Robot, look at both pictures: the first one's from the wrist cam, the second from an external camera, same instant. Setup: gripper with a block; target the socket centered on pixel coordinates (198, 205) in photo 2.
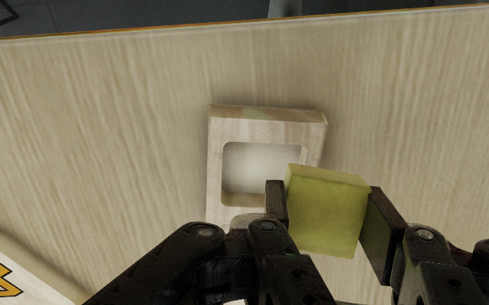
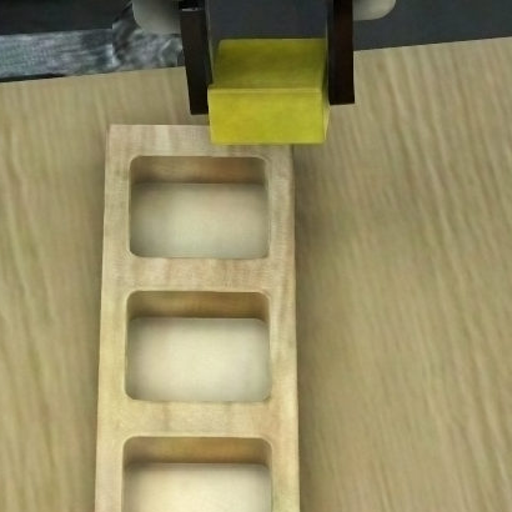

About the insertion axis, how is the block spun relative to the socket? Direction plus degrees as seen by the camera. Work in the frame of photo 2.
CW 5.5°

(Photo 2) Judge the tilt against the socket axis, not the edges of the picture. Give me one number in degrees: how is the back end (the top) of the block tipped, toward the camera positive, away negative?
-18.0°

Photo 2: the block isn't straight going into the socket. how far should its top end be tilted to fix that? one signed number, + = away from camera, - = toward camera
-18.0°

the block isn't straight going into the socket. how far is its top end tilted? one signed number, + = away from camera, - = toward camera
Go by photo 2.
+18.0°

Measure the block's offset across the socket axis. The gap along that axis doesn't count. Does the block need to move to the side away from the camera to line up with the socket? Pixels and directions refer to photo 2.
No

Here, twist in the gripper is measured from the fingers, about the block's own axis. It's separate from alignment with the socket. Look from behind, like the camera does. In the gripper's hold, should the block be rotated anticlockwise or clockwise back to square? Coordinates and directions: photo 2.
It should be rotated anticlockwise by 7.3 degrees.

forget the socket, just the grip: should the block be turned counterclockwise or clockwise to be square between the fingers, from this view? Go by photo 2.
counterclockwise

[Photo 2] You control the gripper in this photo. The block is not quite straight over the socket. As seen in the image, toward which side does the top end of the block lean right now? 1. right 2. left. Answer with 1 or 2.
2

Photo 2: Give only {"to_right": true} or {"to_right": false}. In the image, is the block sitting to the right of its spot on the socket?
{"to_right": true}

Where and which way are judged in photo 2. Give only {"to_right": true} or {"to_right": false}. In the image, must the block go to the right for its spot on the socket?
{"to_right": false}

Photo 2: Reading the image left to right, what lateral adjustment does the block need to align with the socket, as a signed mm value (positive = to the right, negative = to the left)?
-20.4 mm
